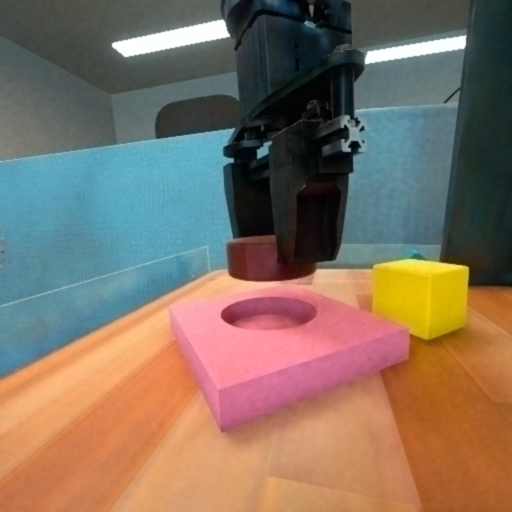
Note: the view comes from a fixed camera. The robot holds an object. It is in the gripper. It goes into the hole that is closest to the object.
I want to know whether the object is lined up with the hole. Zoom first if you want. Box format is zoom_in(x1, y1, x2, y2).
zoom_in(170, 190, 350, 370)
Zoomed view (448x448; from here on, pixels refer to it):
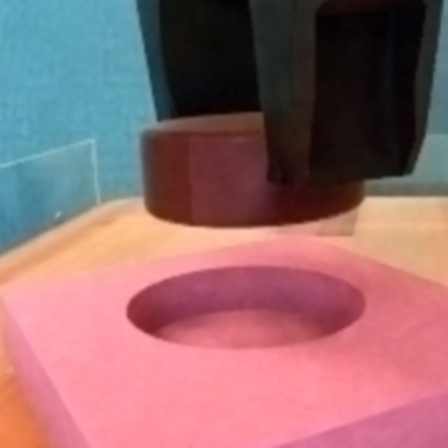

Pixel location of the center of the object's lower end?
(254, 205)

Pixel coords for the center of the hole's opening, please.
(245, 300)

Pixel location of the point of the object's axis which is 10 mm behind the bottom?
(251, 154)

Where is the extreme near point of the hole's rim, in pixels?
(245, 349)

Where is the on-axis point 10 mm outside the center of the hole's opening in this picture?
(243, 248)

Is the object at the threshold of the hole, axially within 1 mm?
No

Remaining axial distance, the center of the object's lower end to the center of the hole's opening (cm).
1.63 cm

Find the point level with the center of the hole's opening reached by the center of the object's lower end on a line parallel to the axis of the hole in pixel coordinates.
(257, 287)

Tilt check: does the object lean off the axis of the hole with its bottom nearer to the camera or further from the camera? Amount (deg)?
1 degree nearer

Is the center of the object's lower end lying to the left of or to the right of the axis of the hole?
Right

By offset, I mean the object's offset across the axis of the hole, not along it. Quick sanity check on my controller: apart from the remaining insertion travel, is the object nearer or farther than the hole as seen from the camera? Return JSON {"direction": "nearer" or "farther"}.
{"direction": "farther"}

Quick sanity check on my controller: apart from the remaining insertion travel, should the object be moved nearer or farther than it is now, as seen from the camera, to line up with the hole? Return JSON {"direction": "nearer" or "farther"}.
{"direction": "nearer"}
